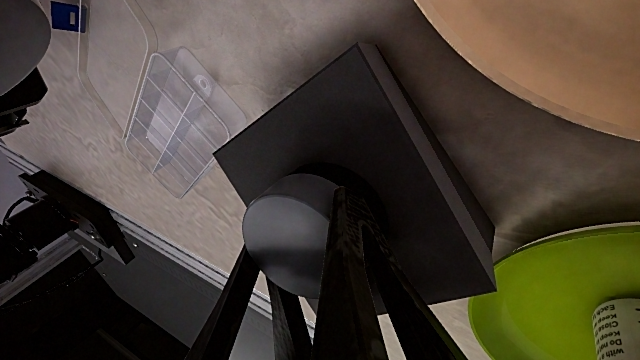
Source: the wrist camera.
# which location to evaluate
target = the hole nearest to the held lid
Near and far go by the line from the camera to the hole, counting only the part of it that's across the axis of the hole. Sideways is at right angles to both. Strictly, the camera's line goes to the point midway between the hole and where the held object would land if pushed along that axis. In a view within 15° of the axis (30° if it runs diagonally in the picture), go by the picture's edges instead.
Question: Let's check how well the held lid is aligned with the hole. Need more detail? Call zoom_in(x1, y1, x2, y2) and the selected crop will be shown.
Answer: zoom_in(220, 100, 440, 320)
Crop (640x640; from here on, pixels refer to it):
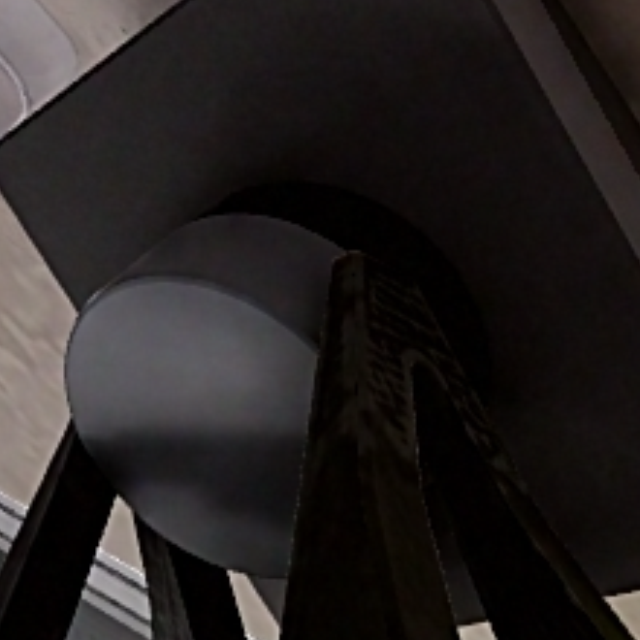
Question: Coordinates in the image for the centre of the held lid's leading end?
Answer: (271, 364)
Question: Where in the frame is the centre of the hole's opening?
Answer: (312, 351)
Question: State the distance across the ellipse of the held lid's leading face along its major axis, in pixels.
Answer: 333 px
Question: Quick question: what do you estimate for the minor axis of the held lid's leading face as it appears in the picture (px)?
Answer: 243 px
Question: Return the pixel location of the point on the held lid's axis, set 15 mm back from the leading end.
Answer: (223, 424)
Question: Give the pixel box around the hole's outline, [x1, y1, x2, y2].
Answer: [160, 181, 490, 502]
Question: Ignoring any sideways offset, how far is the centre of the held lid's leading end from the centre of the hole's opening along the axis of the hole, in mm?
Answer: 8.2 mm
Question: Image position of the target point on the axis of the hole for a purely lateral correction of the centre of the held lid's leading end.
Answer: (292, 376)
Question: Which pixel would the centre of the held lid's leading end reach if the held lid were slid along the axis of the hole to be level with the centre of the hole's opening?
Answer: (293, 340)
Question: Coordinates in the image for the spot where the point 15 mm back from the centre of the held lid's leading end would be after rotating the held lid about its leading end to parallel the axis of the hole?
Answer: (225, 417)
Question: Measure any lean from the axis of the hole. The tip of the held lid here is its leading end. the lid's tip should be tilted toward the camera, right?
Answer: no
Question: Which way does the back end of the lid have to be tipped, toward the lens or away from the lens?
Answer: Toward the lens
